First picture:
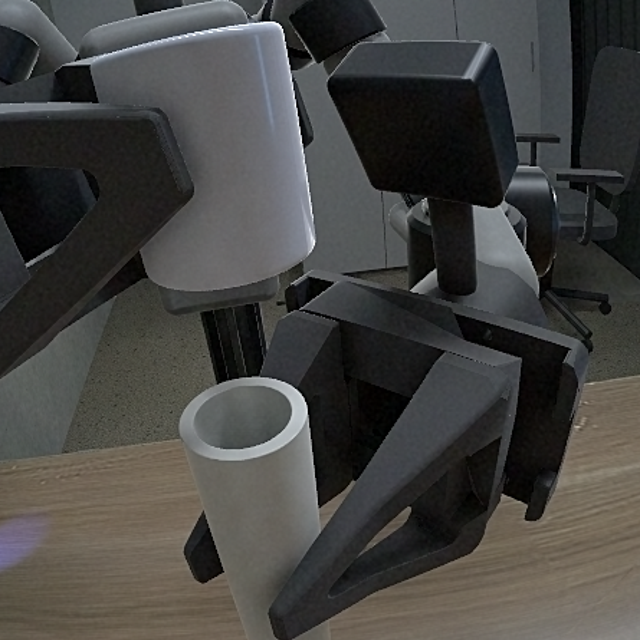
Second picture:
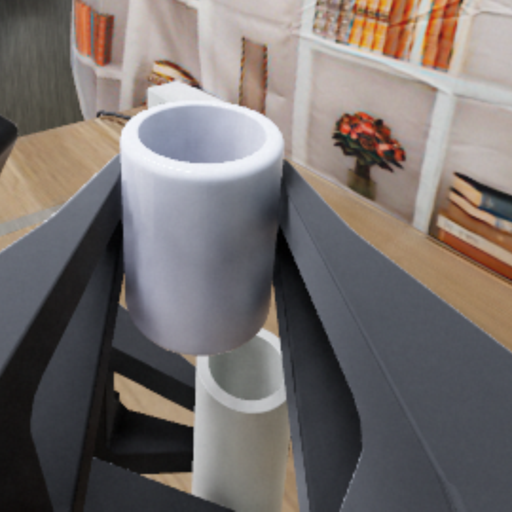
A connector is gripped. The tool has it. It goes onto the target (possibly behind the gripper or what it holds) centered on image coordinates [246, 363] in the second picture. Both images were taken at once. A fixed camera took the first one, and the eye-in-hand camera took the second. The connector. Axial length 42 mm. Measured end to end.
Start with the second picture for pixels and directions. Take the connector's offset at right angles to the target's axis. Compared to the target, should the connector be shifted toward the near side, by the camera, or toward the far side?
Toward the far side, 8 mm.

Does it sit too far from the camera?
No.

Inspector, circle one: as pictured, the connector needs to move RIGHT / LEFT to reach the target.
Right

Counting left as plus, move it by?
-13 mm
